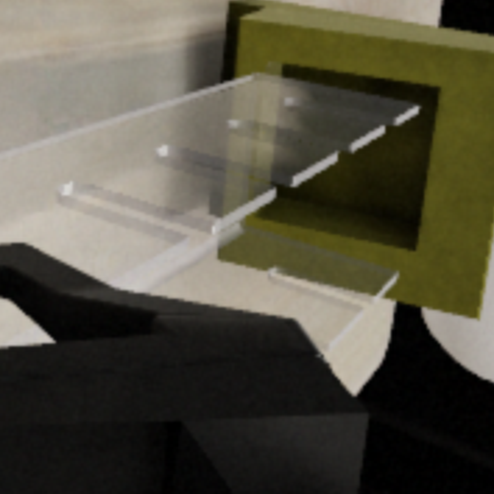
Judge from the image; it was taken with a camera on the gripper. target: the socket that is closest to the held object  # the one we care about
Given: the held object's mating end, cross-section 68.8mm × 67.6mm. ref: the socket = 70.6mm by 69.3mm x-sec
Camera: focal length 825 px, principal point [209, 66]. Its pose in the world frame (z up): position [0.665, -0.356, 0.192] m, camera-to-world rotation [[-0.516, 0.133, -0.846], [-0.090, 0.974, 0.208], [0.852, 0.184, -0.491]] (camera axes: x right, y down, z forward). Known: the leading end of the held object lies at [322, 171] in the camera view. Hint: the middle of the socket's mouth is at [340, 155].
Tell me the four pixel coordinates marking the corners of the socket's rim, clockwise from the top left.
[266, 60], [440, 86], [416, 251], [250, 216]

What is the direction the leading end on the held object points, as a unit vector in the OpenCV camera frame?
[0.53, -0.14, 0.84]

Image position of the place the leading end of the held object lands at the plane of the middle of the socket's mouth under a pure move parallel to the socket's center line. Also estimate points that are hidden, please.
[333, 155]

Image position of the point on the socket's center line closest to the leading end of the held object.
[329, 171]

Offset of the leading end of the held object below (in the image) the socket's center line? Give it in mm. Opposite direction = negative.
+0.3

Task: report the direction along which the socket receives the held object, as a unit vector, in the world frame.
[-0.98, 0.00, -0.21]

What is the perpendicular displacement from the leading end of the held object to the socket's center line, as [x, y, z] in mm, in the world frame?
[-0.6, -0.6, 2.7]

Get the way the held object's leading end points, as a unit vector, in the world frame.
[-1.00, -0.01, 0.01]

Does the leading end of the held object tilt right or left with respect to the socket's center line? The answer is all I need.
Right

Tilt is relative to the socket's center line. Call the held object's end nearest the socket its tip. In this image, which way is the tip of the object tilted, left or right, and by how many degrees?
Right, 13 degrees
